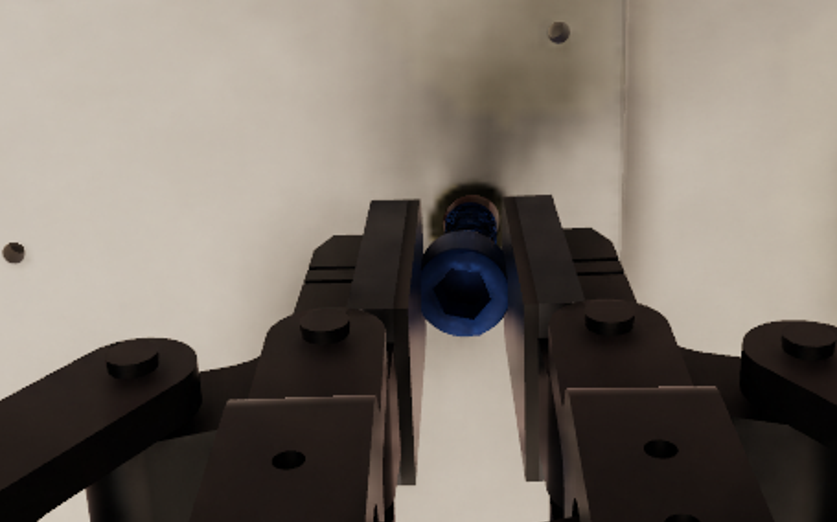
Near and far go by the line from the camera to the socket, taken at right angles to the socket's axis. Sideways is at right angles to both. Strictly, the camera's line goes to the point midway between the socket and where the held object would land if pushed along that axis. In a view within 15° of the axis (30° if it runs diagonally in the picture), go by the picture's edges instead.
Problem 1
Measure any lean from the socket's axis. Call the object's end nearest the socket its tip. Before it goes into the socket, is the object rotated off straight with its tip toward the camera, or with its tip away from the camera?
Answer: It's rotated with its tip away from the camera.

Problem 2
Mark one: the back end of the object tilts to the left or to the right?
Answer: left

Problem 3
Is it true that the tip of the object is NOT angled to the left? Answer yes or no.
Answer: yes
